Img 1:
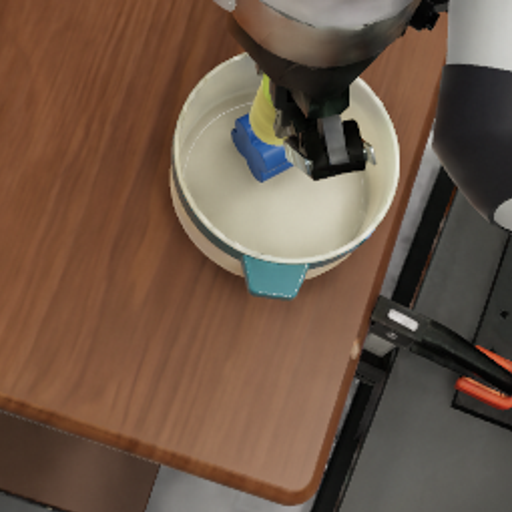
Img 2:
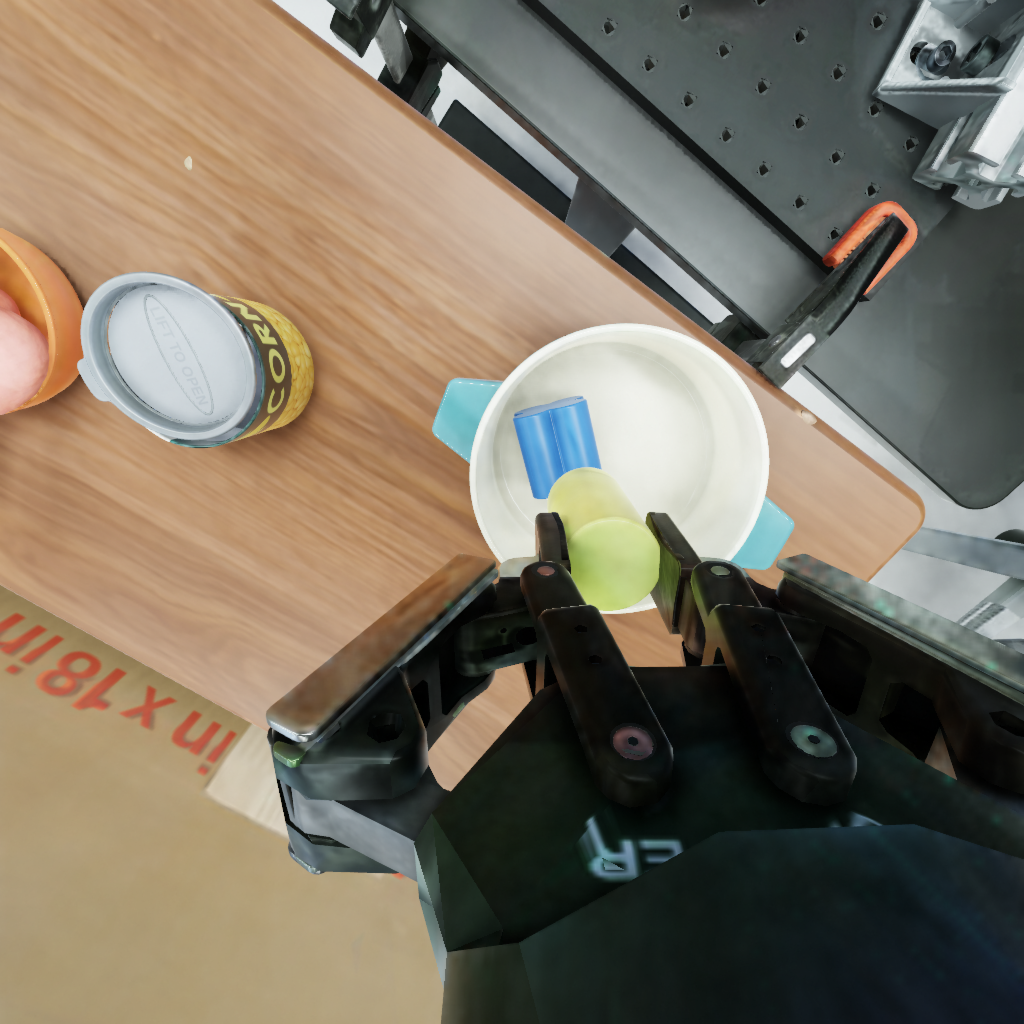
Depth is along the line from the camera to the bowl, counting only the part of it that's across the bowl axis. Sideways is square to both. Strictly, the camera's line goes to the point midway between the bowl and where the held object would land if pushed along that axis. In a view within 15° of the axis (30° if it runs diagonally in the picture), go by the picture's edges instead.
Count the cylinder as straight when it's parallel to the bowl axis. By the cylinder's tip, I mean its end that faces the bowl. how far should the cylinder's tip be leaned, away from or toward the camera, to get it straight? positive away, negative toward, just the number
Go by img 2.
+3°

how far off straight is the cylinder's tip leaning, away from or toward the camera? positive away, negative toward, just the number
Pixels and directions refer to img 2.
-3°

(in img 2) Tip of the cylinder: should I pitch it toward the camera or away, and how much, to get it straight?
Away, 3°

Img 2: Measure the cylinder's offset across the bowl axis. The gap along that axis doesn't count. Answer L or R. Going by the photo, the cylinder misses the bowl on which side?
L

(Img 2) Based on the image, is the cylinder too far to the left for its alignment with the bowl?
Yes

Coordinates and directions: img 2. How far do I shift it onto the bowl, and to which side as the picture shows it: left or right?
15.6 mm to the right
